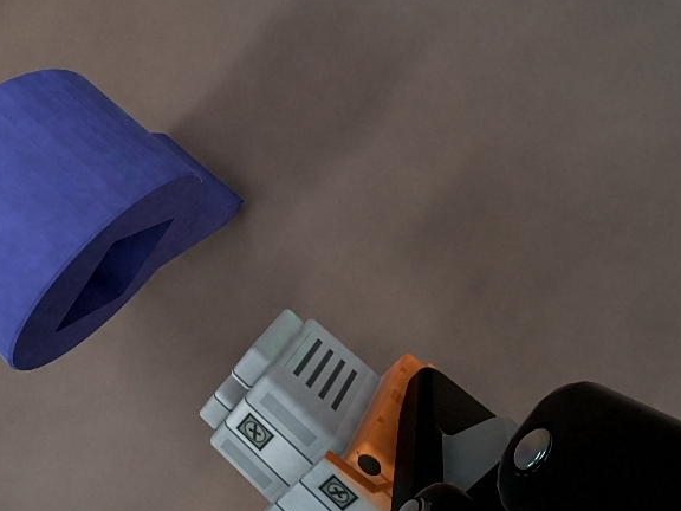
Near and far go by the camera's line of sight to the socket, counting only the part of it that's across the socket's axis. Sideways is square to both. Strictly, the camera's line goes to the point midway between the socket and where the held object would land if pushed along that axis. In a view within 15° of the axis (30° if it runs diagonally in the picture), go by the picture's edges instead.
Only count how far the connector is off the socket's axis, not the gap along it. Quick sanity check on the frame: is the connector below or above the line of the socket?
Above
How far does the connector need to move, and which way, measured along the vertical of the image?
3.8 mm toward the bottom
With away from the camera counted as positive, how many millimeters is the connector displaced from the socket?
3.0 mm
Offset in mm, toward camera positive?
-3.0 mm
